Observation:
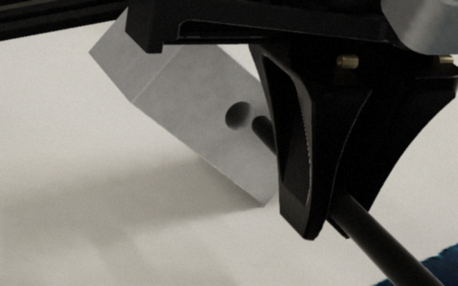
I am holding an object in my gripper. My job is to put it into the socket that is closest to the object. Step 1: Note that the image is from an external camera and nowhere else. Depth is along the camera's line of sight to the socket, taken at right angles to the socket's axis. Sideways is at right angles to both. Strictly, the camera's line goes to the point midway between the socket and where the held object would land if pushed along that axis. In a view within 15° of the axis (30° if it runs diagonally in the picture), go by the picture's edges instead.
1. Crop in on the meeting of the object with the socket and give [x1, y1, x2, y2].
[200, 70, 310, 180]
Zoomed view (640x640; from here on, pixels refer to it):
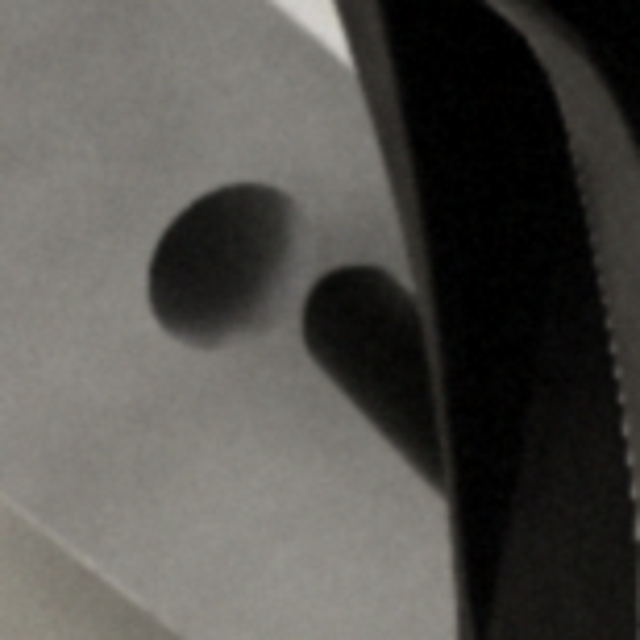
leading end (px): [333, 295]
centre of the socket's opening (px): [232, 266]
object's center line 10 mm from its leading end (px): [396, 359]
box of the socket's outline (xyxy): [147, 183, 315, 349]
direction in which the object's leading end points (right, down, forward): [-0.41, -0.45, 0.80]
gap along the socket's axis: 1.9 mm
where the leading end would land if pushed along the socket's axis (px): [321, 283]

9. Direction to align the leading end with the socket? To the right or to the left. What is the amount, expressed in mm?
3.6 mm left

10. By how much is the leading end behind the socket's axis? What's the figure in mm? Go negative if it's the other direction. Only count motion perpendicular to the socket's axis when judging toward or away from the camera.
+6.3

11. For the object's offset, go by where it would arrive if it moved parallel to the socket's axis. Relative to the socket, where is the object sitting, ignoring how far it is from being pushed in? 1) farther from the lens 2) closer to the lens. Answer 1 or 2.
1
